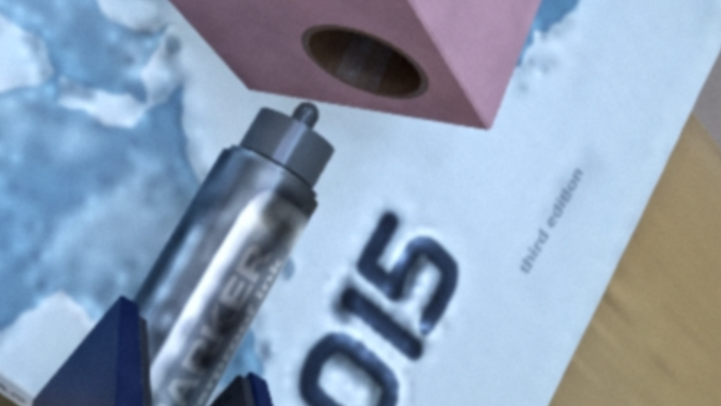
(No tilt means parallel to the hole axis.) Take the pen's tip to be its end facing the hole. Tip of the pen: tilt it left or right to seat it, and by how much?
Left by 5.5°
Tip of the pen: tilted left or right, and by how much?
Right by 5.5°
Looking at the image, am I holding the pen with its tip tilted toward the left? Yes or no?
No
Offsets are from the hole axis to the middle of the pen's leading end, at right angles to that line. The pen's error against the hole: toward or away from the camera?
Away
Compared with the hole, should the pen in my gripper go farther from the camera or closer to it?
It should go closer to the camera.
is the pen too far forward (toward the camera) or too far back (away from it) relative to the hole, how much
too far back, 9 mm
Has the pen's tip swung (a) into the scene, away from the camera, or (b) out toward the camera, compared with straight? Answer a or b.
b
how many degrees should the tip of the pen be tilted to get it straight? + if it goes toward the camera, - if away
-7.8°
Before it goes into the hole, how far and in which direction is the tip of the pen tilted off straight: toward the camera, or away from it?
7.8° toward the camera
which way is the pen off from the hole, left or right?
left
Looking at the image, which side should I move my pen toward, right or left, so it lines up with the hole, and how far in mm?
Right, 5 mm
